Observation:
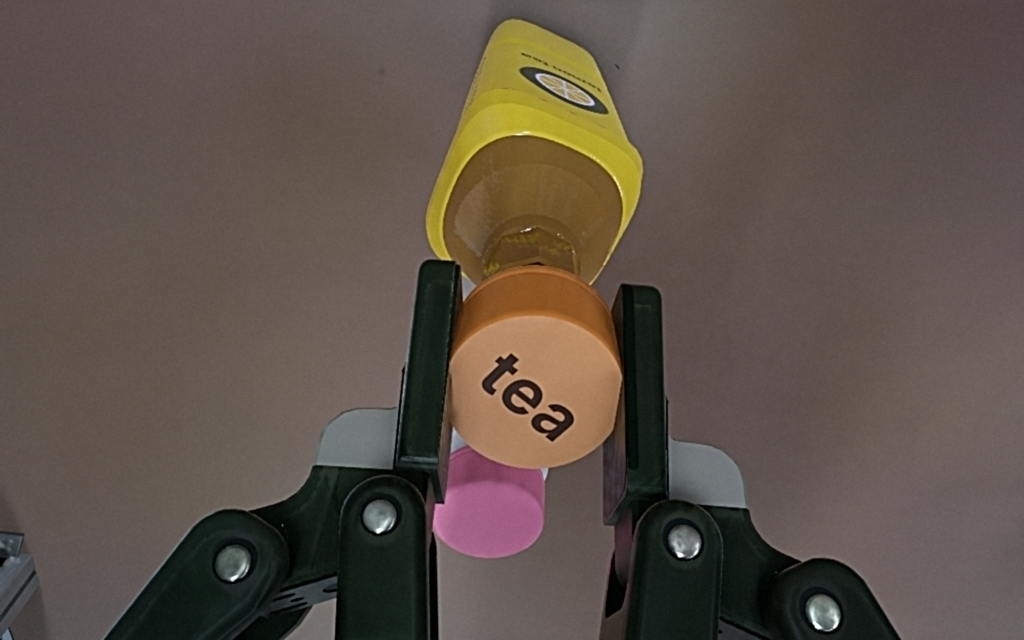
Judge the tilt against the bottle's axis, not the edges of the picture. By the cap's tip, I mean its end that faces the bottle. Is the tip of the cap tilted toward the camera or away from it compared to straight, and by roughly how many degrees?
Away from the camera, 5°
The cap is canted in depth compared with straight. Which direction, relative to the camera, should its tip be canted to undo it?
Toward the camera
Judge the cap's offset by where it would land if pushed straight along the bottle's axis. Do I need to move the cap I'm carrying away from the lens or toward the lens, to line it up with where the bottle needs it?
I need to move it away from the lens.
